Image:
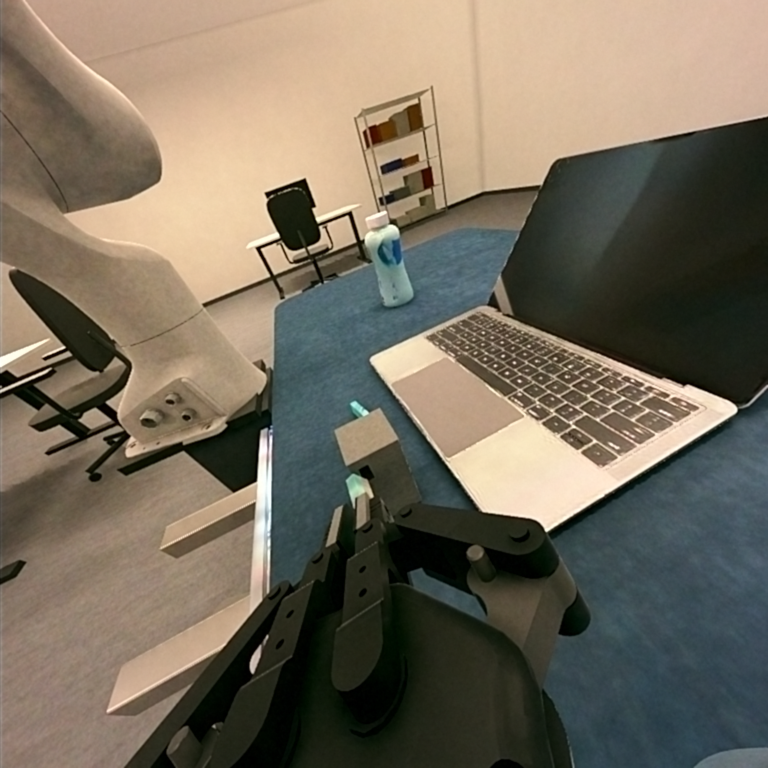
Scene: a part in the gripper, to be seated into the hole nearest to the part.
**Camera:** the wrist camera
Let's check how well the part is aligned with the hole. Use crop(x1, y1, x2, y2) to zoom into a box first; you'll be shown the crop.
crop(300, 420, 400, 520)
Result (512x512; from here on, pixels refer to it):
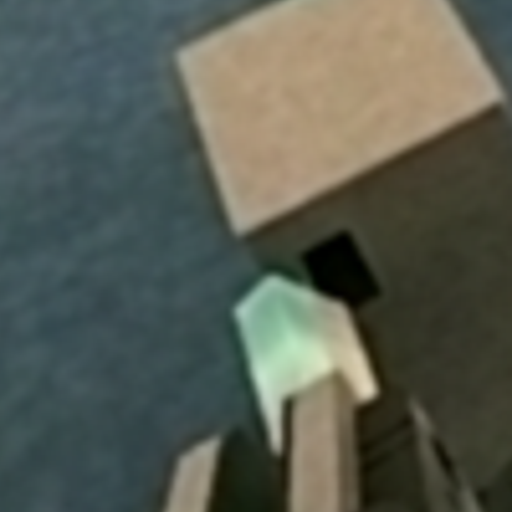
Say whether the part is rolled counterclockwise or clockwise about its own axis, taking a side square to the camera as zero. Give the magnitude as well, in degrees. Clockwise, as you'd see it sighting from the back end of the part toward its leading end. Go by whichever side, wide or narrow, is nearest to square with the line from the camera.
Counterclockwise, 35°
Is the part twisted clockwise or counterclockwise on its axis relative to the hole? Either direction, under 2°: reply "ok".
Counterclockwise
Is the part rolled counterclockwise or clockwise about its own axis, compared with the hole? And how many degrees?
Counterclockwise, 27°
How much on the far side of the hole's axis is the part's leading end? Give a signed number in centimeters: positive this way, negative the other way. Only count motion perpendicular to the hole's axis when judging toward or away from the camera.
+0.09
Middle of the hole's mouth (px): (336, 277)
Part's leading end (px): (291, 307)
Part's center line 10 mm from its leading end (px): (310, 366)
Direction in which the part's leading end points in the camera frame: [-0.33, -0.48, 0.81]
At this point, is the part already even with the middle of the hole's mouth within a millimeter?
Yes
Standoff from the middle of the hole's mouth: 0.08 cm
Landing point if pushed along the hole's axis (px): (289, 302)
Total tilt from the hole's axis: 2°
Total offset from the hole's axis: 0.72 cm
